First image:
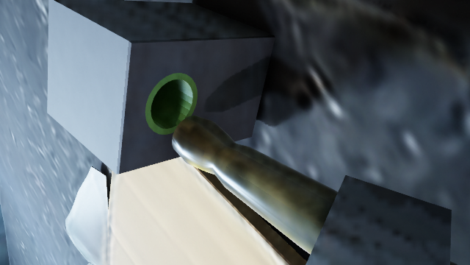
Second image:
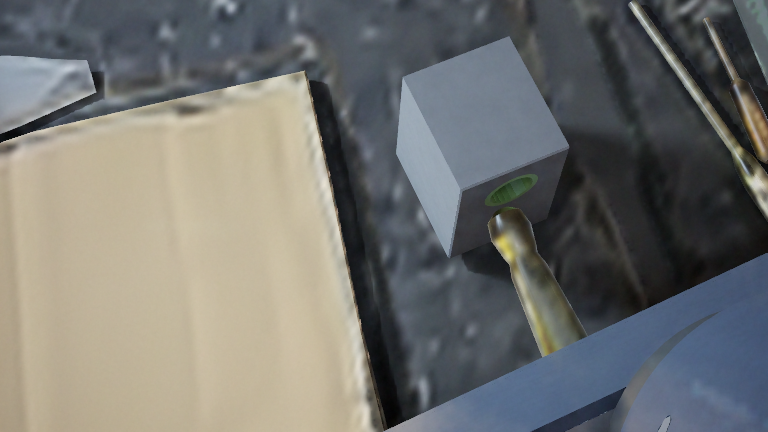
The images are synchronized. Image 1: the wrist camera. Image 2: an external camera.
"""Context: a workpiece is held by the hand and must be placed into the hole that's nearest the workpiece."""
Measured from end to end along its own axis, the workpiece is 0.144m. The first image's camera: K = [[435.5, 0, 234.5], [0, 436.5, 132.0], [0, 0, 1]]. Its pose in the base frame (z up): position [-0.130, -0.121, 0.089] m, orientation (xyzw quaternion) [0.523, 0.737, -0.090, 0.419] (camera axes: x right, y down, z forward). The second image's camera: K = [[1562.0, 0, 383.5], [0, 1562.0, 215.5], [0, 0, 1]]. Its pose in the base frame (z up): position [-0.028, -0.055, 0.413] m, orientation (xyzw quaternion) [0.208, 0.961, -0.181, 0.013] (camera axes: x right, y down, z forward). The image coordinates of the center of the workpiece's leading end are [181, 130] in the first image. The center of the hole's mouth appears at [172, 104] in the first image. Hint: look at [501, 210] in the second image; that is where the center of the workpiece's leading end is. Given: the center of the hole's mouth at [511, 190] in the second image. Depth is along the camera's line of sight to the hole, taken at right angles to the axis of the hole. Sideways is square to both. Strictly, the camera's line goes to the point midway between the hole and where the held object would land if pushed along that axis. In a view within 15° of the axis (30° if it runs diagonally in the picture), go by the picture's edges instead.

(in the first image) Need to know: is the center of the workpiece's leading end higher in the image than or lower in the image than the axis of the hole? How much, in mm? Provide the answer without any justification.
Lower, 3.8 mm
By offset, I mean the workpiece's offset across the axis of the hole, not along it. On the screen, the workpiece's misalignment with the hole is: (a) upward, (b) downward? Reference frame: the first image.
(b) downward
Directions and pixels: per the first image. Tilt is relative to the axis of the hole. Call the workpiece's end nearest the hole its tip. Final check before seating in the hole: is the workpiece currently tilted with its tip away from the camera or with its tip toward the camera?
It is tilted with its tip 4° toward the camera.
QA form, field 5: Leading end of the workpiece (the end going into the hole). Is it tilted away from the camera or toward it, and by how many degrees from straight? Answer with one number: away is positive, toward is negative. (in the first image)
-4°
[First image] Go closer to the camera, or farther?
Closer.
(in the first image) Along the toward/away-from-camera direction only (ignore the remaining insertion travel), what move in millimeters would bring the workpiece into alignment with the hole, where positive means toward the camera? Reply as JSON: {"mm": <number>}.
{"mm": 2.9}
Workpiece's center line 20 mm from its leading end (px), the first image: [246, 173]
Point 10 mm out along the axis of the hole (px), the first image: [201, 122]
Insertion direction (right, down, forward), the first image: [-0.70, -0.42, 0.58]
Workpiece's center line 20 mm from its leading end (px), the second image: [532, 279]
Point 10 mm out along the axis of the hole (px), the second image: [528, 222]
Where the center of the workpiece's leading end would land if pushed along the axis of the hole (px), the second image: [494, 197]
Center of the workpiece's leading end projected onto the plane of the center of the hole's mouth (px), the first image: [170, 123]
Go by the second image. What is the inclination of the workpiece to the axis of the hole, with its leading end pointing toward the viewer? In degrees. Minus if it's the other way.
3
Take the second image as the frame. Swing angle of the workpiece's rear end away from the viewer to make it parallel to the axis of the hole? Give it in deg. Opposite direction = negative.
-3
